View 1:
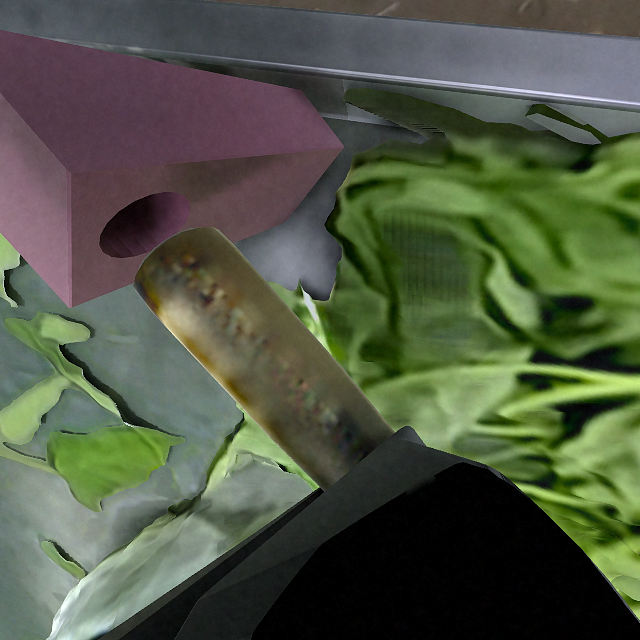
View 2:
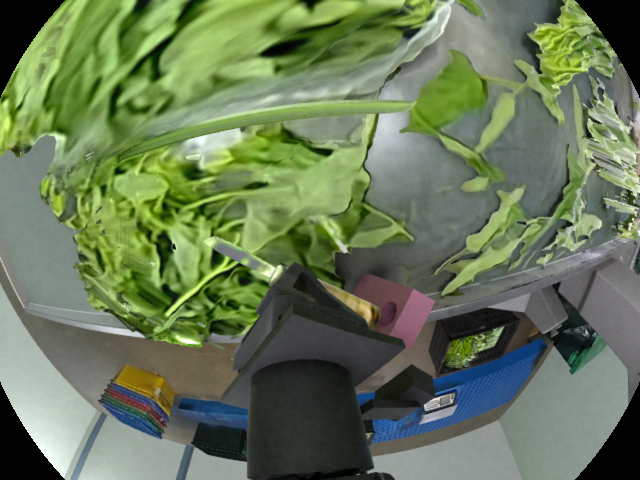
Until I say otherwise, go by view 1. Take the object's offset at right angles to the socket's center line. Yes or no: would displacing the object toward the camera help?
No
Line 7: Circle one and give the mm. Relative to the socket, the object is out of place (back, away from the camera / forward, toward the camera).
Forward, toward the camera, 11.6 mm
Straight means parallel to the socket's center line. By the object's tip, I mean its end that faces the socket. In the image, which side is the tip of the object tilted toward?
Left
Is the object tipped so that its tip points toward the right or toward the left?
Its tip points toward the left.
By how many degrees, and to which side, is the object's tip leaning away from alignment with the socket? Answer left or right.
1.6 degrees, left
